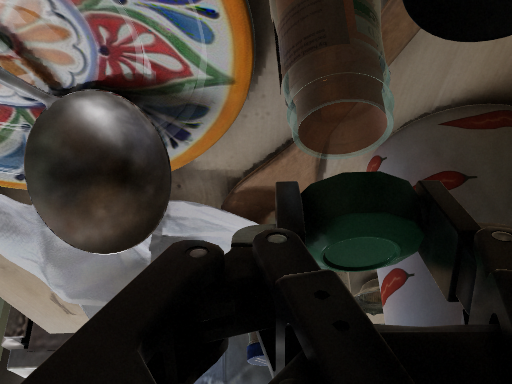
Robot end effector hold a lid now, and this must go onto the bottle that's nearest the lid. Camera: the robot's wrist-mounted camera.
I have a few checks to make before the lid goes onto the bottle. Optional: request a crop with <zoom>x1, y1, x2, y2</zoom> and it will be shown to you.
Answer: <zoom>220, 50, 510, 340</zoom>
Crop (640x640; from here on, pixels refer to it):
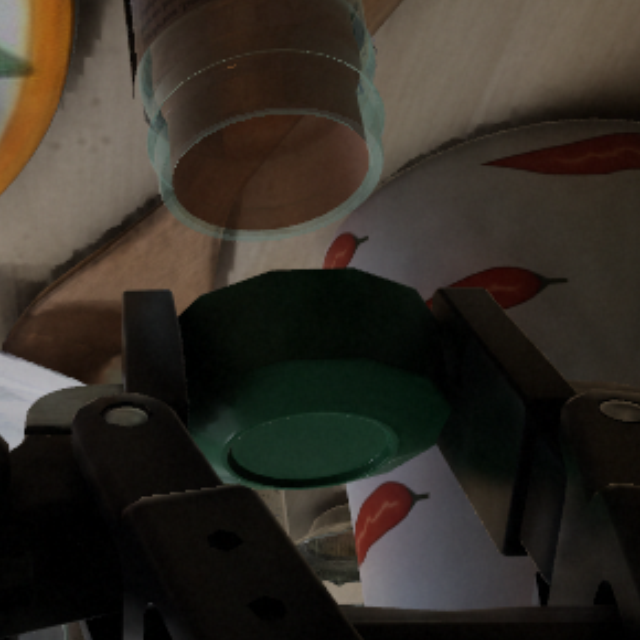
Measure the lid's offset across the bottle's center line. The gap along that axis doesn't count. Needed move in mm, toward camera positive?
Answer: 6.0 mm
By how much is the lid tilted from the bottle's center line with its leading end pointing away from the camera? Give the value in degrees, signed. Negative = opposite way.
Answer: 3.3
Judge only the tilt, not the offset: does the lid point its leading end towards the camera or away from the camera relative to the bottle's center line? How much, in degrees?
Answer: 3.3° away
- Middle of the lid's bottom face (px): [295, 346]
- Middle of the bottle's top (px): [270, 180]
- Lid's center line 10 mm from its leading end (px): [303, 405]
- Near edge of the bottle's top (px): [260, 107]
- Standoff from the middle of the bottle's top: 26.4 mm
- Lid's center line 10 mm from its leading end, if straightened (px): [303, 407]
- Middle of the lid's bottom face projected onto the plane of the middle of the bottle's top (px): [274, 202]
